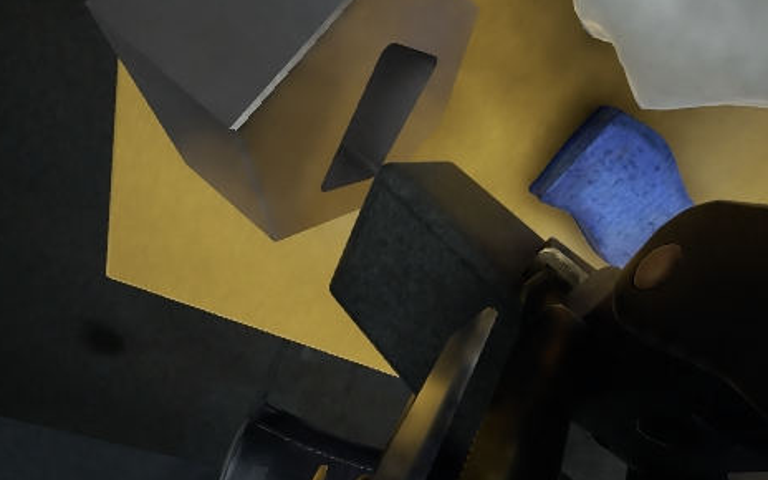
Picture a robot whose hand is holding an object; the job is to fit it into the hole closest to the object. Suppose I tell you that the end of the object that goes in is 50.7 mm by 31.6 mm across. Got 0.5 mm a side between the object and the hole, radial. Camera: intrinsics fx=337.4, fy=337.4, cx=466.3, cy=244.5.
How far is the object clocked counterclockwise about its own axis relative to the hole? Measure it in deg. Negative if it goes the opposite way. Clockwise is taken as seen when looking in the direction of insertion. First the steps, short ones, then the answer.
Across its leading end, its midline runs from x=361, y=274 to x=416, y=158
Matched to the hole, that would run from x=358, y=274 to x=418, y=158
So it's rolled about 2° counterclockwise
Answer: 2

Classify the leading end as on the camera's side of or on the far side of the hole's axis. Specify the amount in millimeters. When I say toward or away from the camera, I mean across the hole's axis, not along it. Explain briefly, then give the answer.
Leading end at x=385, y=222, hole at x=380, y=124
Gap along the axis ≈ 23.3 mm
Pushed straight in, it lands at x=331, y=175
Its miss has a component of 4.4 px towards the camera
Scale that way ≈ 1.47 px/mm
Offset = 4.4 / 1.47 = 3.0 mm
Answer: 3.0 mm to the camera's side

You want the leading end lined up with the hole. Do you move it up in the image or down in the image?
up

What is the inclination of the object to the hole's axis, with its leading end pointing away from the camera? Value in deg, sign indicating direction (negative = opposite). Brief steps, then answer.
If it were straight, the object would be seen about 75° from end-on
It's seen about 61° from end-on
Its rear end leans 75 - 61 = 14° towards the camera, so its leading end points away from the camera
Answer: 14

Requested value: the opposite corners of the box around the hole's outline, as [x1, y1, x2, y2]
[317, 38, 440, 194]

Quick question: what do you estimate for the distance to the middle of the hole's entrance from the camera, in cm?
12.1 cm

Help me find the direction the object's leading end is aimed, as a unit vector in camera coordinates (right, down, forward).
[-0.69, -0.66, 0.29]

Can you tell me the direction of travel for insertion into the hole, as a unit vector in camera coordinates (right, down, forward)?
[-0.76, -0.65, 0.05]

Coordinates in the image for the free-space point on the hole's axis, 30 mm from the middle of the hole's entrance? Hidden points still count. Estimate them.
x=449, y=183

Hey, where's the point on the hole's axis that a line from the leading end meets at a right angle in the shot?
x=433, y=169

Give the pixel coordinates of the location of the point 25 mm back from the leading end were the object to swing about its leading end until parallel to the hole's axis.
x=445, y=273
